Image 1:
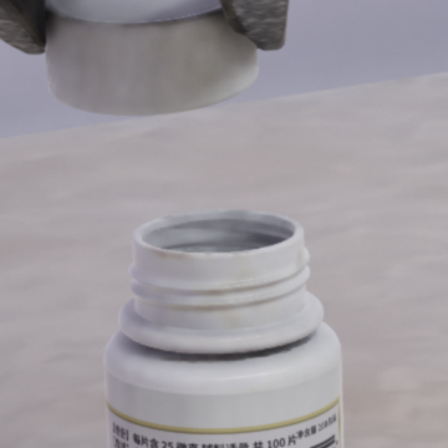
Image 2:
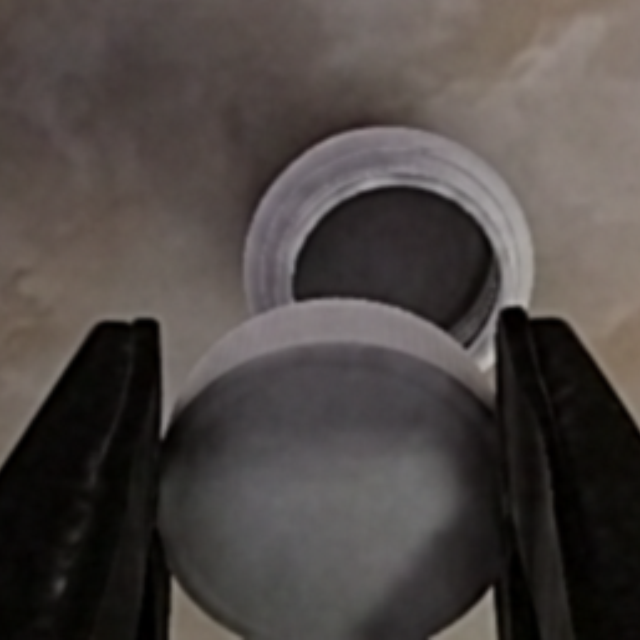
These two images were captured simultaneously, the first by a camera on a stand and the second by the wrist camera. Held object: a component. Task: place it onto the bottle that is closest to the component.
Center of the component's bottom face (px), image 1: (153, 79)
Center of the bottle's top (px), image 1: (217, 231)
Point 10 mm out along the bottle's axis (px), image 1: (215, 162)
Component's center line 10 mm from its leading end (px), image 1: (147, 9)
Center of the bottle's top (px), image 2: (397, 287)
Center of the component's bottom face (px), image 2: (336, 453)
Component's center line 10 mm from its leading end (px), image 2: (336, 498)
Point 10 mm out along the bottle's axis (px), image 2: (402, 299)
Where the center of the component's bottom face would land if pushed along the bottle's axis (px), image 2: (335, 396)
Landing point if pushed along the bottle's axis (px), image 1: (160, 254)
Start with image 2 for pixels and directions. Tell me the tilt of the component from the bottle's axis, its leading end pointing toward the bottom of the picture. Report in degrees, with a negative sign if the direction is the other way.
-7
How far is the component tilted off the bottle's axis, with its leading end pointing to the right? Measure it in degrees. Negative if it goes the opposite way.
1
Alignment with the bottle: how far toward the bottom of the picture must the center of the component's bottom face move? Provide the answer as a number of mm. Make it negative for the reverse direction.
-12
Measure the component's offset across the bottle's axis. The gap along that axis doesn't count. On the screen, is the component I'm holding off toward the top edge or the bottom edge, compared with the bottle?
bottom
